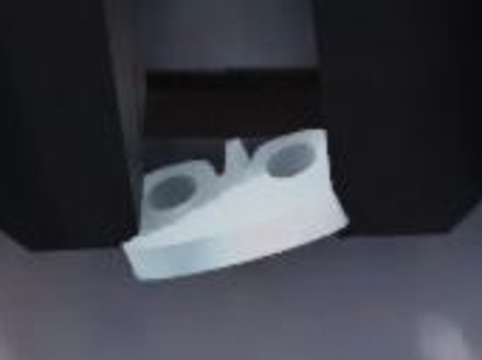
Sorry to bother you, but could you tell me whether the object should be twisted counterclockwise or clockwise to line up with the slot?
Clockwise
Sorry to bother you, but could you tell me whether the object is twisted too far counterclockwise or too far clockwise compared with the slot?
Counterclockwise
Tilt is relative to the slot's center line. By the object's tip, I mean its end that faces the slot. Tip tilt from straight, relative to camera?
3° toward the camera.
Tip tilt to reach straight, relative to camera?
3° away from the camera.
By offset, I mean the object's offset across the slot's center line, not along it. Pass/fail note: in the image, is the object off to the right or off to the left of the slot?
Off to the left
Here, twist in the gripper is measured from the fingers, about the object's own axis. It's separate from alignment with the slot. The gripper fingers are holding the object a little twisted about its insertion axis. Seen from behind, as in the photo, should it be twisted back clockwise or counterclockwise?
Clockwise
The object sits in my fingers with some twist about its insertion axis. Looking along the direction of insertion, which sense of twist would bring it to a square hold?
Clockwise
